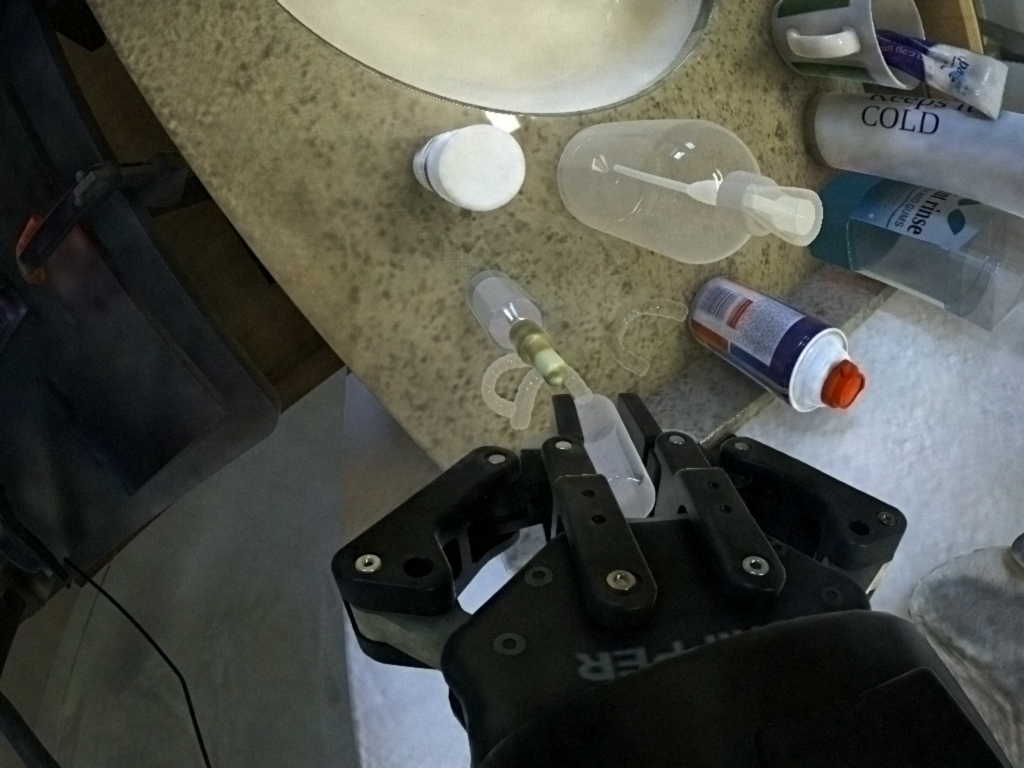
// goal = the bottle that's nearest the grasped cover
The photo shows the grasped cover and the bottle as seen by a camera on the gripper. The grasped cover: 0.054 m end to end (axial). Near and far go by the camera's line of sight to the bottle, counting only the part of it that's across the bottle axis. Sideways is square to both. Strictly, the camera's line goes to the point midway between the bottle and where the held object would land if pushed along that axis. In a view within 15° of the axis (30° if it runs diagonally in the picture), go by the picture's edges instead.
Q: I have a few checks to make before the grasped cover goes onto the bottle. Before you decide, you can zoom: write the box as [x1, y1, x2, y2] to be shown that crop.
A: [500, 330, 670, 500]
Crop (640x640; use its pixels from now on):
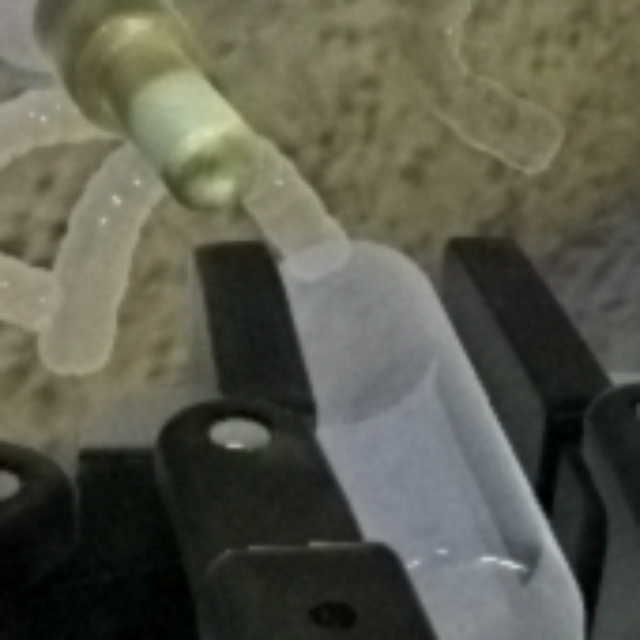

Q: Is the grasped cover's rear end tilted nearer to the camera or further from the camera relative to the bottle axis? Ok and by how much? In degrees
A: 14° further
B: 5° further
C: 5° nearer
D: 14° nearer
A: D

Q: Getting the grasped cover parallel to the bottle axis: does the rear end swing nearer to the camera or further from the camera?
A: further

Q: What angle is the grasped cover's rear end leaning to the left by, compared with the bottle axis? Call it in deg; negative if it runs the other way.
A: 8

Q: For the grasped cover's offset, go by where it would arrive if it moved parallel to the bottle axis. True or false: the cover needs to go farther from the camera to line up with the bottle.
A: False

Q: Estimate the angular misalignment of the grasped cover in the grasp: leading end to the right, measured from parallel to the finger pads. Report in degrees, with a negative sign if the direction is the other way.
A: -1

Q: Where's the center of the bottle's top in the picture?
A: (218, 171)

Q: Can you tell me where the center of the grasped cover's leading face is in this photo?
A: (339, 335)

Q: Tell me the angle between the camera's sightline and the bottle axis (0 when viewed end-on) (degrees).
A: 34

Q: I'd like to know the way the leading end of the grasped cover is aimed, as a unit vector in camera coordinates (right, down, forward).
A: [-0.02, -0.37, 0.93]

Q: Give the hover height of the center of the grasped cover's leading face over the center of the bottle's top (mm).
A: 34

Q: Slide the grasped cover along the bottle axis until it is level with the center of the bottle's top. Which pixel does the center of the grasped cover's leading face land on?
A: (218, 184)

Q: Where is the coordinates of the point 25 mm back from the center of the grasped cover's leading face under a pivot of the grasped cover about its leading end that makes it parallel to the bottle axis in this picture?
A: (451, 476)

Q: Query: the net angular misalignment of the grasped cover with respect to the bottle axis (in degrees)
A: 16
